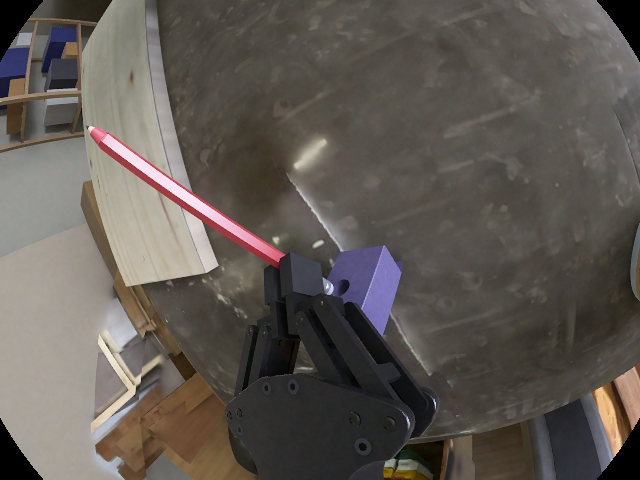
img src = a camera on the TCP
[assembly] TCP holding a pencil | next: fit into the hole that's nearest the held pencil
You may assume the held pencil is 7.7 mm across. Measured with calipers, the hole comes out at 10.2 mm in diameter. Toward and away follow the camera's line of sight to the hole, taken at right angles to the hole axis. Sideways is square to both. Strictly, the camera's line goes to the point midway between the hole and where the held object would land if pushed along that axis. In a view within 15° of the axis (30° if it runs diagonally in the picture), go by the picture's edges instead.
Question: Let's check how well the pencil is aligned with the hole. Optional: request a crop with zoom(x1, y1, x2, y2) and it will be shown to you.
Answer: zoom(270, 240, 370, 340)
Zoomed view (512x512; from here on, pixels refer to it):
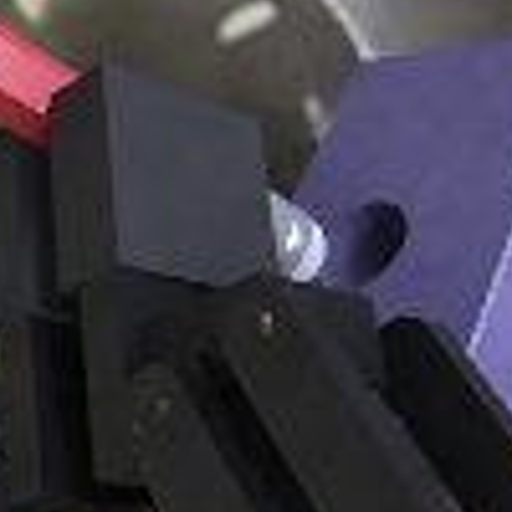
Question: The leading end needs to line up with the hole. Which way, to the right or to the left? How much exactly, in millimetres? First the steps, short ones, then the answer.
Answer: Leading end at [305, 259], hole at [360, 244]
Gap along the axis ≈ 0.7 mm
Pushed straight in, it lands at [309, 263]
Its miss has a component of 50.8 px to the left
Scale that way ≈ 10.47 px/mm
Offset = 50.8 / 10.47 = 4.9 mm
Answer: right, 4.9 mm
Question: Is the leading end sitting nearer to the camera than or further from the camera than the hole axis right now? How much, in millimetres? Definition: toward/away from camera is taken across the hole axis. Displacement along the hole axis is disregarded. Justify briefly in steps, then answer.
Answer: Leading end at [305, 259], hole at [360, 244]
Gap along the axis ≈ 0.7 mm
Pushed straight in, it lands at [309, 263]
Its miss has a component of 20.5 px further from the camera
Scale that way ≈ 6.47 px/mm
Offset = 20.5 / 6.47 = 3.2 mm
Answer: further, 3.2 mm
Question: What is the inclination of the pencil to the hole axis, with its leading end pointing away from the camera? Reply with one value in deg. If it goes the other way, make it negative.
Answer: 2
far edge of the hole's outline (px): [337, 221]
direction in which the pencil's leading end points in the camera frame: [0.70, 0.51, 0.50]
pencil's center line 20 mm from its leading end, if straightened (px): [182, 126]
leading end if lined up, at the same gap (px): [356, 240]
